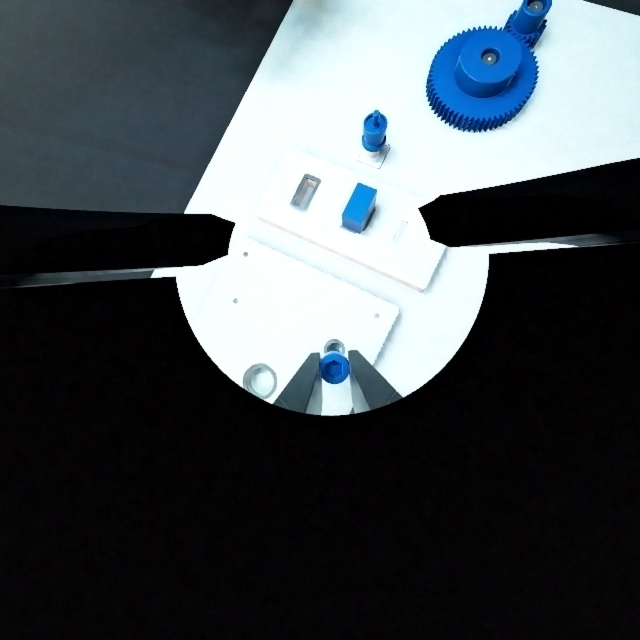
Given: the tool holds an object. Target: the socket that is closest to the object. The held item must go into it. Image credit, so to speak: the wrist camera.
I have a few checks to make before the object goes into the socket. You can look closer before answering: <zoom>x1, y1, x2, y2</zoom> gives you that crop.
<zoom>300, 310, 400, 410</zoom>
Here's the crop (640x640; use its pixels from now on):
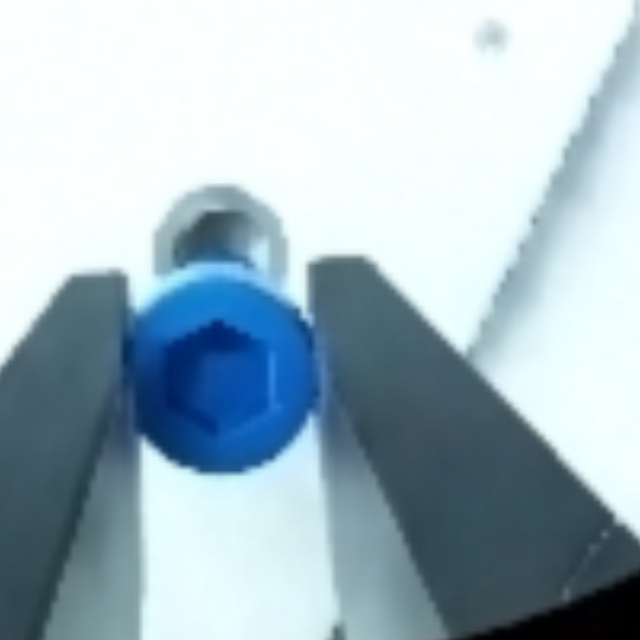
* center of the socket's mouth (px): (220, 254)
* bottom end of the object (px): (220, 302)
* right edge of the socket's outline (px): (269, 254)
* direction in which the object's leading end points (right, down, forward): [0.05, -0.02, 1.00]

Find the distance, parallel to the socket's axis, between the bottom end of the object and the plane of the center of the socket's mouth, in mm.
Can't tell exactly when looking along the axis: roughly 20 to 38 mm. A side view would help.
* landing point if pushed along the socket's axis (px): (238, 292)
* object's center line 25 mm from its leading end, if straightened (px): (196, 317)

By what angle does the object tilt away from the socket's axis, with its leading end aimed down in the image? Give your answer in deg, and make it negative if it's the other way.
-7

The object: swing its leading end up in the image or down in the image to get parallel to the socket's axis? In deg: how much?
down, 7°

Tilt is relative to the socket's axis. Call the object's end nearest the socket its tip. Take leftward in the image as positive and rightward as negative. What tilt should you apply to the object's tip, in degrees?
-3°

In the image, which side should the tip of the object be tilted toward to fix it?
Right

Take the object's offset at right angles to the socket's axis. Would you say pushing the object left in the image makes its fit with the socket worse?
No

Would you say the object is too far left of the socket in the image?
No

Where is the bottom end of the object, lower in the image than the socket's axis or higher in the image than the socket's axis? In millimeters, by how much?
lower, 4 mm
